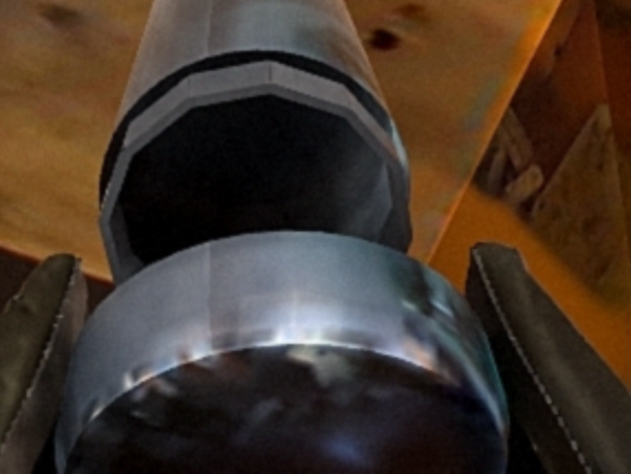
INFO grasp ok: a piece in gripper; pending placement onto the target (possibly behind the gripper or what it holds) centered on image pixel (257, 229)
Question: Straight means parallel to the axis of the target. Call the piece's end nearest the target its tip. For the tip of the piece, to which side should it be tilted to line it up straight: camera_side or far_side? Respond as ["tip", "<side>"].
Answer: ["tip", "far_side"]
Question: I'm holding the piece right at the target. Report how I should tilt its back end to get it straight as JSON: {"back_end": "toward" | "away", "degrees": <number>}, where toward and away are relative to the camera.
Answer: {"back_end": "toward", "degrees": 13}
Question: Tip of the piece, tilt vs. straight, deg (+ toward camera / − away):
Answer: 13°
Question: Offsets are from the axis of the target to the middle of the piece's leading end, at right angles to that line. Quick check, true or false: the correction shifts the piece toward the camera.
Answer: True
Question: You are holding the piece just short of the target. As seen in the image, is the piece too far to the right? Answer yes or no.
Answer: Yes
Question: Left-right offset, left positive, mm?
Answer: -1.7 mm
